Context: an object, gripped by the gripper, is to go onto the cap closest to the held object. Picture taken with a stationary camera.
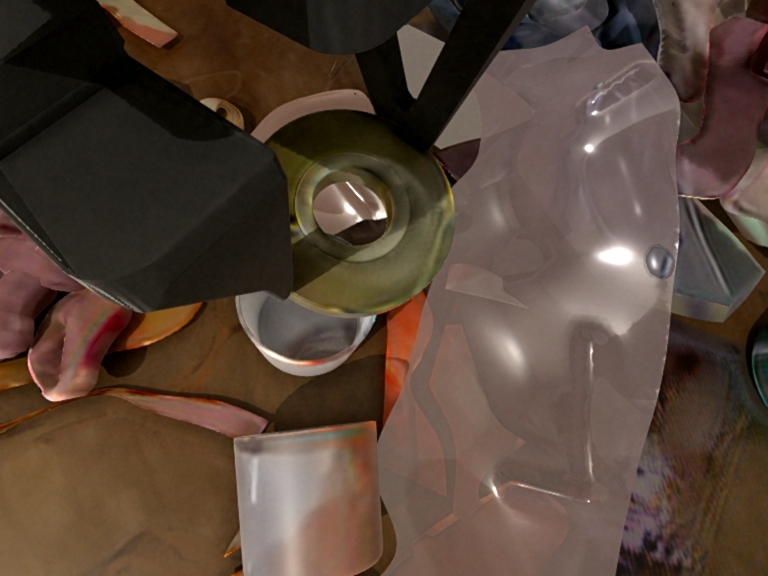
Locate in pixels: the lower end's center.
[348, 218]

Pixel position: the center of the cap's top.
[309, 293]

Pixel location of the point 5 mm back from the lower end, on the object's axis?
[351, 212]

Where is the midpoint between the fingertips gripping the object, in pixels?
[343, 210]

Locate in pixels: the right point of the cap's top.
[379, 302]

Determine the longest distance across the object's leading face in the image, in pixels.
203

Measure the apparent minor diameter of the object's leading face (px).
187

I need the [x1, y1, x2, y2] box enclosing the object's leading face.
[244, 127, 444, 317]

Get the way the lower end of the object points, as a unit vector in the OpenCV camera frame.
[-0.22, 0.20, 0.95]

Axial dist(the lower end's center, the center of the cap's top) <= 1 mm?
no

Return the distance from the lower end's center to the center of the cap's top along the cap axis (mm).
17.7

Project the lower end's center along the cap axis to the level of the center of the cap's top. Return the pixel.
[343, 244]

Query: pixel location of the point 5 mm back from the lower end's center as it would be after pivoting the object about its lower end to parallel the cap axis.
[350, 210]

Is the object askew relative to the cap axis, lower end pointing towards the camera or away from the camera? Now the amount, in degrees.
7 degrees away

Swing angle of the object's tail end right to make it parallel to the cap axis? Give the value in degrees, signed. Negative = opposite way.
-4

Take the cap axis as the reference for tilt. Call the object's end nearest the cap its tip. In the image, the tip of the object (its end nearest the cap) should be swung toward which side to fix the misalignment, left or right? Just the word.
right

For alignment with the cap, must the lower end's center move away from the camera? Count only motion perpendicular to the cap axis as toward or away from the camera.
no

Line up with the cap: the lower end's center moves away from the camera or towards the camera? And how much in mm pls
18.2 mm towards

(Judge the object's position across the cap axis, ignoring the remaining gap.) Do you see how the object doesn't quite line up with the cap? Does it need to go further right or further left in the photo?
It needs to go further left.

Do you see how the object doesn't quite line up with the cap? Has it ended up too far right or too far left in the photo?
It's ended up too far right.
